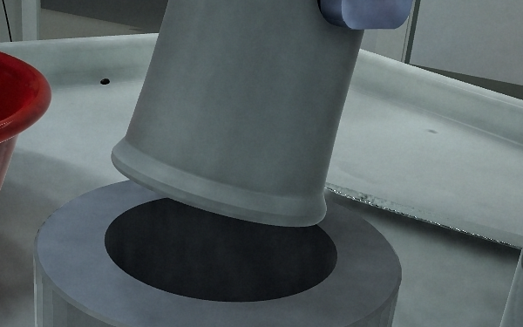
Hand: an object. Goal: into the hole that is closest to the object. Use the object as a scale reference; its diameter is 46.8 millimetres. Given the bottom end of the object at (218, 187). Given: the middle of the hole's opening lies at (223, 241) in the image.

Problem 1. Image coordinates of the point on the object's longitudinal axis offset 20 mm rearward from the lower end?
(244, 97)

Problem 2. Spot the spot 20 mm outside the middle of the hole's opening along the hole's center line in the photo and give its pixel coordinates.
(230, 154)

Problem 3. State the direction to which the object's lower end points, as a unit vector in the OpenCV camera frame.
[-0.29, 0.93, 0.21]

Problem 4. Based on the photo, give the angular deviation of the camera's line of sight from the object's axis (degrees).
78

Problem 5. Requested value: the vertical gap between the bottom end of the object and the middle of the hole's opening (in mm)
11.1

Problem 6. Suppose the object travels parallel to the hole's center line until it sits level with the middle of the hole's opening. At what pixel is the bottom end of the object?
(214, 234)

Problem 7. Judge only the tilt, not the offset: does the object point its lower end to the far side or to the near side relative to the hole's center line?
Near side

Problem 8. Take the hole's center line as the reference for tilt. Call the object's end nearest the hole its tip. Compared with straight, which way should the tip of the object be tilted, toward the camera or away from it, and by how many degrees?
Away from the camera, 10°

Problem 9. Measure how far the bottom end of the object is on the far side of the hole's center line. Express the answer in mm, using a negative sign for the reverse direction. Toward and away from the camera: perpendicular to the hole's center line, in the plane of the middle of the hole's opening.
3.0
